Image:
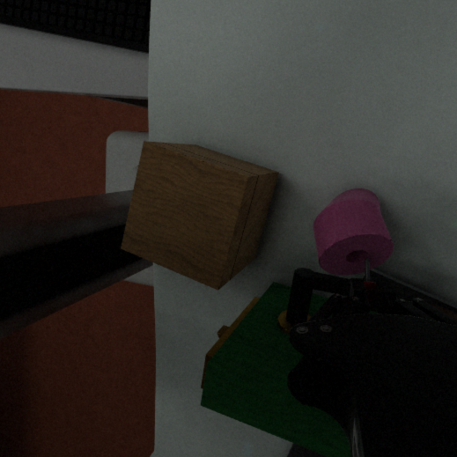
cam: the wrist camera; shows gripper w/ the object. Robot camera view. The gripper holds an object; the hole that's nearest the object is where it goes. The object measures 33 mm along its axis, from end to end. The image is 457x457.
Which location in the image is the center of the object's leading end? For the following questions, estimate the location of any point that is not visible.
(366, 257)
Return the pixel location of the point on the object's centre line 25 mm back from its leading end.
(368, 295)
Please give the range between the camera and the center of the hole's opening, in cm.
20.7 cm
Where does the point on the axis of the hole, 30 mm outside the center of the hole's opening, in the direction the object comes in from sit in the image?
(368, 298)
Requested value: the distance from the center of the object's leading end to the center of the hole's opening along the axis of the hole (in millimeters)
3 mm
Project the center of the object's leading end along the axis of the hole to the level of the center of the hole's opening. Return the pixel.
(365, 254)
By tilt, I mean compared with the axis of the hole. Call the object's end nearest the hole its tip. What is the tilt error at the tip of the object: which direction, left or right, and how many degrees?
Right, 15°
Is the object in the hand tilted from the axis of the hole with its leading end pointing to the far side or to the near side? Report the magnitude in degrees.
near side, 13°
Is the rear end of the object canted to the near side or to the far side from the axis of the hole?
far side
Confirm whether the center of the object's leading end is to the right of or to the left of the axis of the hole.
right
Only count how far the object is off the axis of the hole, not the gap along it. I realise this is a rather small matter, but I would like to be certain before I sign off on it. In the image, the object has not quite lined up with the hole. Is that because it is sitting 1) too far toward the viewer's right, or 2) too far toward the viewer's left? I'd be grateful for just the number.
1
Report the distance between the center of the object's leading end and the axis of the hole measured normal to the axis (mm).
7 mm
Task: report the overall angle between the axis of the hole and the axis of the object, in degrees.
20°
